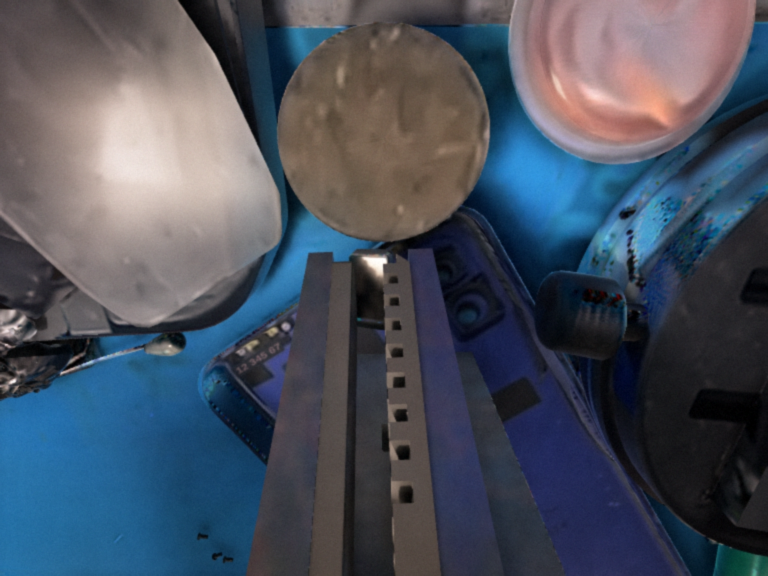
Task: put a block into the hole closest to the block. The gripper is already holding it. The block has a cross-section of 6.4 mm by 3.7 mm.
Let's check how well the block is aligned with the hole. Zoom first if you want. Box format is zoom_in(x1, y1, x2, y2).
zoom_in(290, 240, 610, 560)
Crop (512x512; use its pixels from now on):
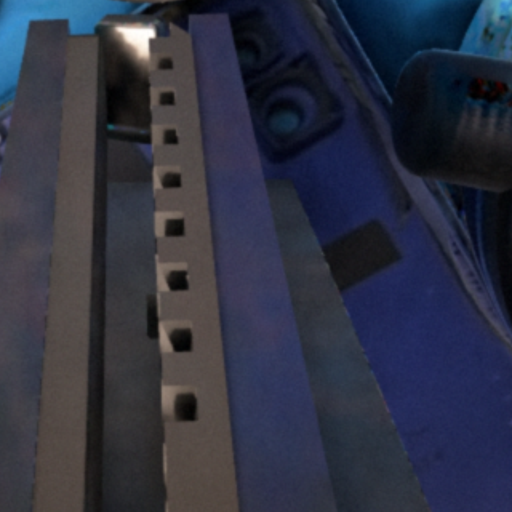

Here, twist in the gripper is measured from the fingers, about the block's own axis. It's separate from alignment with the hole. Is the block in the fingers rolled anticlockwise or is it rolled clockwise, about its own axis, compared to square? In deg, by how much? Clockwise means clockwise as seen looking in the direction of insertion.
Clockwise, 13°

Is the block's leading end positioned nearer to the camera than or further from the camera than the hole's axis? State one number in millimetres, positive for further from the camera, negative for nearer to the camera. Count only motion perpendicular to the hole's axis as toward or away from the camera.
-1.9

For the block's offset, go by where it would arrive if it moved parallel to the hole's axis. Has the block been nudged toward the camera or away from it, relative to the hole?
Toward it

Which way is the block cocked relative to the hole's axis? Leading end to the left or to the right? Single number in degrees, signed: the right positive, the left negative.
0

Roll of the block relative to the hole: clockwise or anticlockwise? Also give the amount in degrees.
Clockwise, 13°

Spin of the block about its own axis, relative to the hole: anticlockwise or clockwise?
Clockwise

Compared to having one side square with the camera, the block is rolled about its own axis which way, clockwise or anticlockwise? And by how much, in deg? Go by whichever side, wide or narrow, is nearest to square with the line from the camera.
Clockwise, 14°

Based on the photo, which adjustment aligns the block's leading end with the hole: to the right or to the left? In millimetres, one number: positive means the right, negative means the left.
5.8

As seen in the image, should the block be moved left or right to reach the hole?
Right
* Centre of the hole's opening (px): (190, 314)
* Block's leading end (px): (134, 136)
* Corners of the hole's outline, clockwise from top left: (146, 294), (230, 292), (238, 336), (146, 338)
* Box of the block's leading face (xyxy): [99, 127, 167, 147]
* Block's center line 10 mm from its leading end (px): (131, 44)
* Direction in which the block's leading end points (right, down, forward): [0.02, 0.94, 0.34]
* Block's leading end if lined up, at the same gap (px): (189, 128)
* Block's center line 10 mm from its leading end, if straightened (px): (130, 44)
